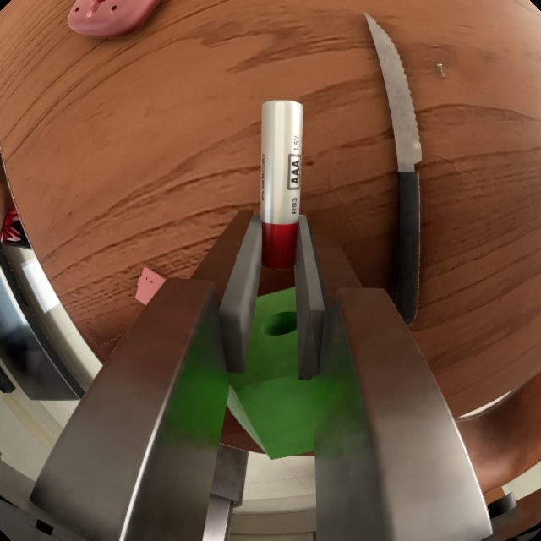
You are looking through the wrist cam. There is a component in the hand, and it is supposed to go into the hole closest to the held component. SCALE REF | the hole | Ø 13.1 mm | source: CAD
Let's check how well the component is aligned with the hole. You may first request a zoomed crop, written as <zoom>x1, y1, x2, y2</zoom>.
<zoom>90, 40, 410, 360</zoom>
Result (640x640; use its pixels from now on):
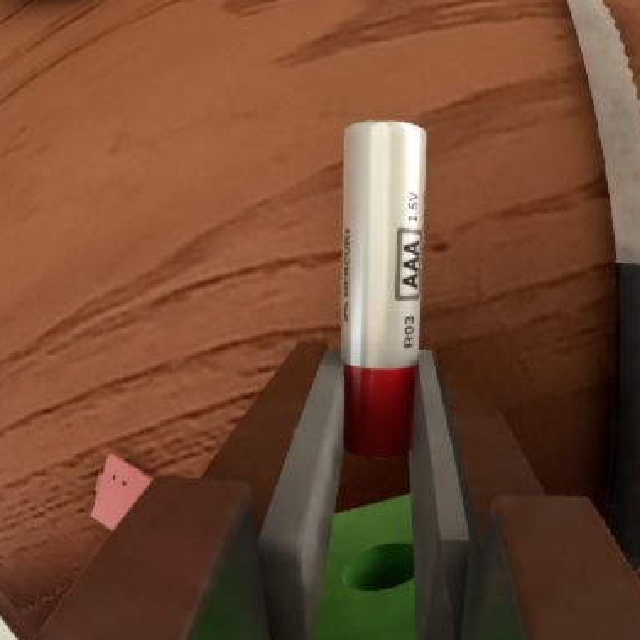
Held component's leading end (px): (376, 452)
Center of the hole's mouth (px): (383, 565)
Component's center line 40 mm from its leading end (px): (384, 160)
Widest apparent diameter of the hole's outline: 87 px
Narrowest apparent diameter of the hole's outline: 44 px
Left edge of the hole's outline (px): (342, 576)
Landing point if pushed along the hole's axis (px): (402, 553)
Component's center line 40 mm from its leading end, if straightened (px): (301, 174)

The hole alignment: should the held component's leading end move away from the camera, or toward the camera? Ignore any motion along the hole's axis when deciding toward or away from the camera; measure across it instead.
Toward

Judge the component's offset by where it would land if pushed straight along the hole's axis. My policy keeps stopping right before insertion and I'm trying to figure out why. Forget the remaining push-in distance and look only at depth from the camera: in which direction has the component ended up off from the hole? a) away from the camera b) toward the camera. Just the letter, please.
a

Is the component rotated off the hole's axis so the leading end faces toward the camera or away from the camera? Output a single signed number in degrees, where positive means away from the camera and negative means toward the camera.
5

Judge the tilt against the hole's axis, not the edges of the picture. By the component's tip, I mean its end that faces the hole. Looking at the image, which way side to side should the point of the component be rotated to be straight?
Right

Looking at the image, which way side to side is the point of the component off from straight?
Left
